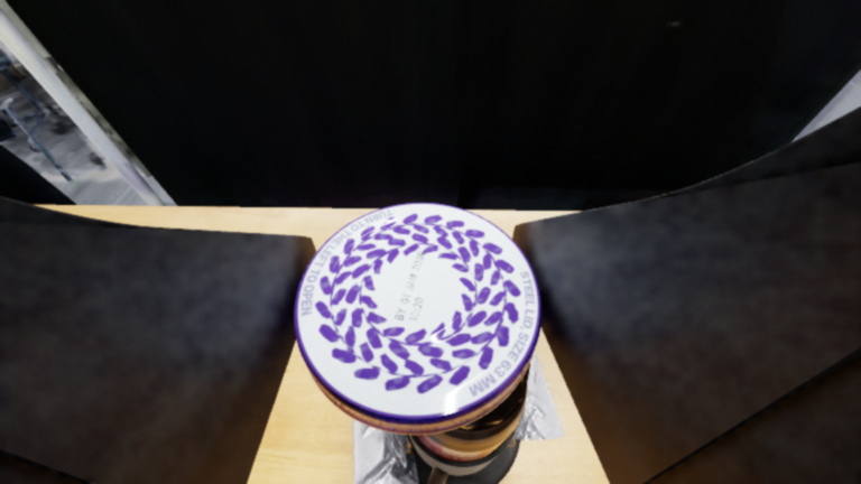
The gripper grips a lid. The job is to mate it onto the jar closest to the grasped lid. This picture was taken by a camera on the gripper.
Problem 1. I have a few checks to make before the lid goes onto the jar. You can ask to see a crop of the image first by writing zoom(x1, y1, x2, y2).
zoom(230, 74, 640, 484)
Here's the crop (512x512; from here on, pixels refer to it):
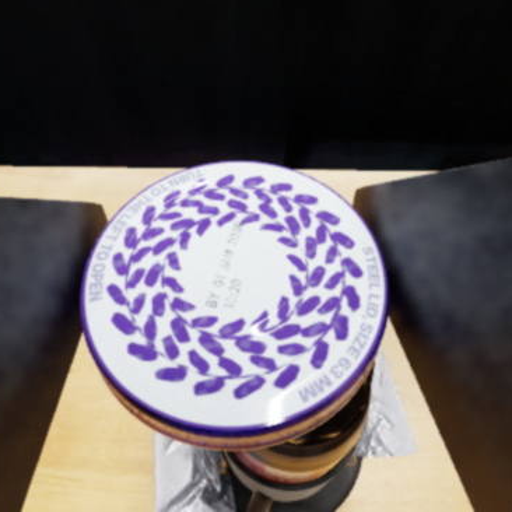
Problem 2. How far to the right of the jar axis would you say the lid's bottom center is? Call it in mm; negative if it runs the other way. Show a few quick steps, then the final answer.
Bottom at [236, 285], jar at [298, 354]
Gap along the axis ≈ 79.5 mm
Pushed straight on, it lands at [243, 385]
Its miss has a component of 51.4 px left
Scale that way ≈ 2.56 px/mm
Offset = 51.4 / 2.56 = 20.1 mm
Final answer: -20.1
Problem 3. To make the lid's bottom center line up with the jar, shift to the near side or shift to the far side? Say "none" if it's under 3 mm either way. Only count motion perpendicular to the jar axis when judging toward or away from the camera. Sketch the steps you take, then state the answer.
Bottom at [236, 285], jar at [298, 354]
Gap along the axis ≈ 79.5 mm
Pushed straight on, it lands at [243, 385]
Its miss has a component of 37.4 px to the near side
Scale that way ≈ 2.61 px/mm
Offset = 37.4 / 2.61 = 14.3 mm
Final answer: far side
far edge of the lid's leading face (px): [254, 181]
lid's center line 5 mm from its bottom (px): [235, 274]
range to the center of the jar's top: 17.5 cm
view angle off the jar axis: 20°
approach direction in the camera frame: [0.01, 0.63, 0.78]
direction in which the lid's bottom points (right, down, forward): [0.01, 0.63, 0.77]
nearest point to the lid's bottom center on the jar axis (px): [324, 243]
